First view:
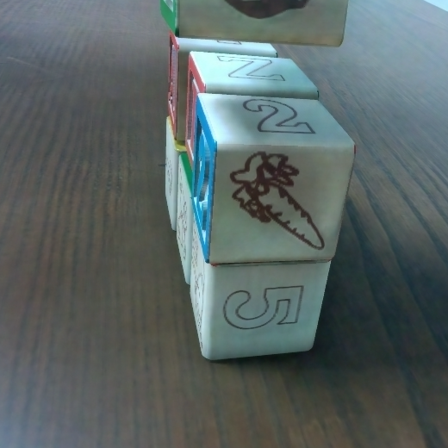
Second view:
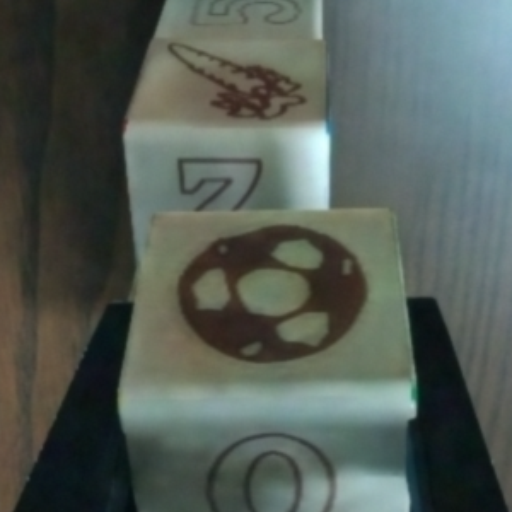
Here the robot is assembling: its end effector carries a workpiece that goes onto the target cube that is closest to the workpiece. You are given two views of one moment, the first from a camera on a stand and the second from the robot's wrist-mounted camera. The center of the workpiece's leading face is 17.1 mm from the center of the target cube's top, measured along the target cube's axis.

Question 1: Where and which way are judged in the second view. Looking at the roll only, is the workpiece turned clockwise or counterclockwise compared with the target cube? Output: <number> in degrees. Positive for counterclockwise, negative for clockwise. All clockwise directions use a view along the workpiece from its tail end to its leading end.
1

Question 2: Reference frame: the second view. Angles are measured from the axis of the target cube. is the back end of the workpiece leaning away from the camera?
yes

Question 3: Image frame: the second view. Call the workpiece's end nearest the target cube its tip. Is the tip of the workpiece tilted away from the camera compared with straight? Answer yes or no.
no

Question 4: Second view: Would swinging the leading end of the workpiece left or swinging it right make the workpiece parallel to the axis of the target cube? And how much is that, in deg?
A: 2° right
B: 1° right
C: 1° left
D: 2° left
A

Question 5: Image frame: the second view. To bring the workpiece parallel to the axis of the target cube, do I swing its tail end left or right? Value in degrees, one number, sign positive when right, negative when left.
-2

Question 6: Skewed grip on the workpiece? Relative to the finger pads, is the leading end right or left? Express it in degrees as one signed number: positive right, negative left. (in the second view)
-1

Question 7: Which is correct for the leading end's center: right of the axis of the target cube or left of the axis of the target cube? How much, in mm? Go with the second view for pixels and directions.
Right, 7.7 mm

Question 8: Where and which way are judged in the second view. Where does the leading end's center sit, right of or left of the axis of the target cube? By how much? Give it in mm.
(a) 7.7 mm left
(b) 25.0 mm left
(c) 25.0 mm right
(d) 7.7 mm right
d
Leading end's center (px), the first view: (245, 31)
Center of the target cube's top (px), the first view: (272, 115)
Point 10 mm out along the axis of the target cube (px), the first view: (278, 70)
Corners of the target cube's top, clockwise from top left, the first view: (195, 89), (318, 97), (359, 145), (213, 140)
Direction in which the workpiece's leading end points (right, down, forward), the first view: [-0.11, 0.87, 0.48]
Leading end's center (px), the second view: (276, 288)
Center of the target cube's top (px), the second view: (229, 211)
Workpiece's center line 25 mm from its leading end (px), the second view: (273, 450)
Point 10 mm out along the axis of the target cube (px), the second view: (223, 253)
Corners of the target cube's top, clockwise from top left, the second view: (120, 127), (331, 129), (328, 287), (136, 284)
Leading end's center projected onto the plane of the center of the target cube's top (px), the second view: (281, 211)
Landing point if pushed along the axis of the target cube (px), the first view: (237, 114)

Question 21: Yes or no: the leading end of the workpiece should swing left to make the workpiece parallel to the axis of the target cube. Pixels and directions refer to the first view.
Yes

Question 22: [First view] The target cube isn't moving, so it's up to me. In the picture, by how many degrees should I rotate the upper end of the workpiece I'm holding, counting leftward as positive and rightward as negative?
-2°

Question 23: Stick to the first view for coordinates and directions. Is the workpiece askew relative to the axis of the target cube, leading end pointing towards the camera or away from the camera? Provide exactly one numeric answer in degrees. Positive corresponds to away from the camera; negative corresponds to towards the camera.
-4
